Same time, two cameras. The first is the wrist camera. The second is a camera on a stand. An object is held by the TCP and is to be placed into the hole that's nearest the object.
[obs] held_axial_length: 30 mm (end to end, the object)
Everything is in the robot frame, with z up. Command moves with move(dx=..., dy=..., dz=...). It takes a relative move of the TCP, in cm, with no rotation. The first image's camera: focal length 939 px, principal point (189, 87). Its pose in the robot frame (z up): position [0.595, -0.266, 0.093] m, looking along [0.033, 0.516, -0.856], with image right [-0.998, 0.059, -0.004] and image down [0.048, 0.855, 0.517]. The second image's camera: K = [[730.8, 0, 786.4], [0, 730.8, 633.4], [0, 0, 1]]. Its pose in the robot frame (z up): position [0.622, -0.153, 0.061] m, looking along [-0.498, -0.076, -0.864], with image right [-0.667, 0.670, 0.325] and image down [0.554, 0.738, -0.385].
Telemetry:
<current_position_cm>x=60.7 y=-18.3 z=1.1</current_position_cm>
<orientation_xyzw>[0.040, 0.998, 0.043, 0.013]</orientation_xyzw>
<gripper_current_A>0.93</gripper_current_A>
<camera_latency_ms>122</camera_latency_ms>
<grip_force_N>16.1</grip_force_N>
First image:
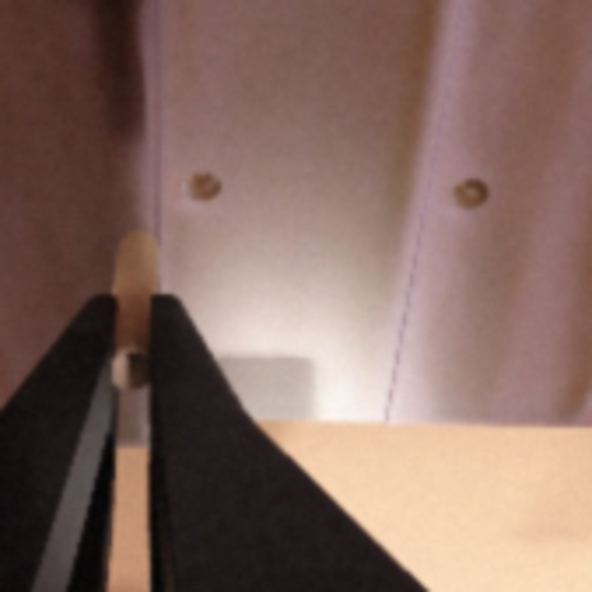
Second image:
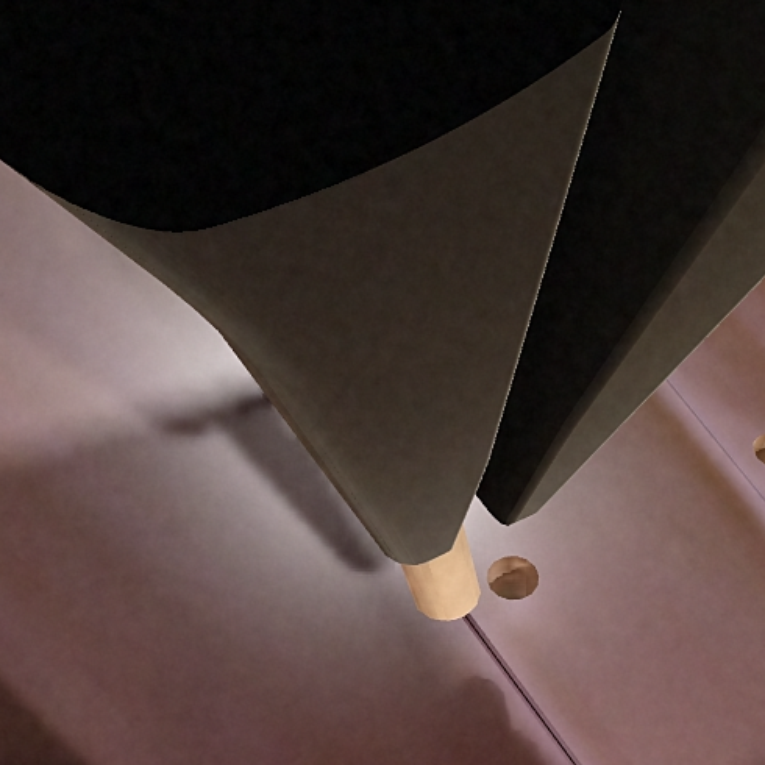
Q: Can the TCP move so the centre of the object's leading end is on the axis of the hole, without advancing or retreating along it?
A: move(dx=-0.9, dy=-0.3, dz=0.0)

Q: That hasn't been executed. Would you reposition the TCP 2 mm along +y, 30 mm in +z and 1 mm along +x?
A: move(dx=0.1, dy=0.2, dz=3.0)
